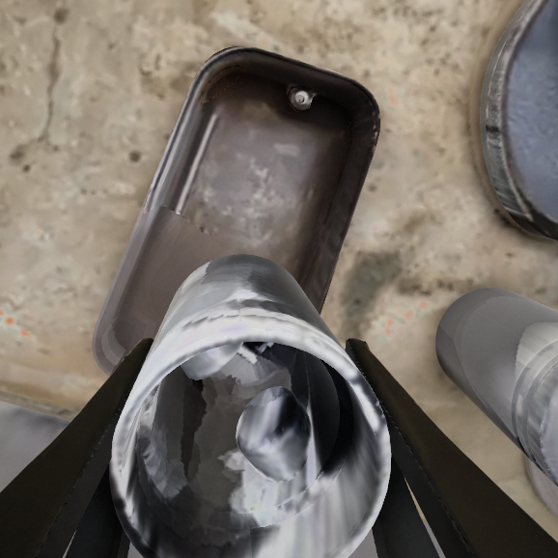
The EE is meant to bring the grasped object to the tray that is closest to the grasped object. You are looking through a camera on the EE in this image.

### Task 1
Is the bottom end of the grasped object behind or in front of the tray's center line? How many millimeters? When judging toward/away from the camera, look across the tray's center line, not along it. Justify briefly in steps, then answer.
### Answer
Leading end at (237, 324), tray at (235, 235)
Gap along the axis ≈ 22.3 mm
Pushed straight in, it lands at (239, 300)
Its miss has a component of 64.4 px away from the viewer
Scale that way ≈ 2.13 px/mm
Offset = 64.4 / 2.13 = 30.2 mm
Final answer: behind, 30.2 mm
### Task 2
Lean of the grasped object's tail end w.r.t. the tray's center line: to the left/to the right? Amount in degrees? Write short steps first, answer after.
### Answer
Leading end at (237, 324)
50 mm back along its center line: (228, 429)
If it were straight, that would be at (229, 428)
The difference has a component of 0.8 px to the left
At about 4.26 px/mm, that's 0.8 / 4.26 = 0.2 mm
Its tail end leans asin(0.2 / 50) = 0° that way
Final answer: 0°
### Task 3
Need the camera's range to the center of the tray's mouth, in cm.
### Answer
14.6 cm
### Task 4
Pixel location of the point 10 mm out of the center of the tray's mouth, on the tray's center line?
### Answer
(233, 240)
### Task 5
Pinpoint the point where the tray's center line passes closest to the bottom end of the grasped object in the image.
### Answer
(232, 247)
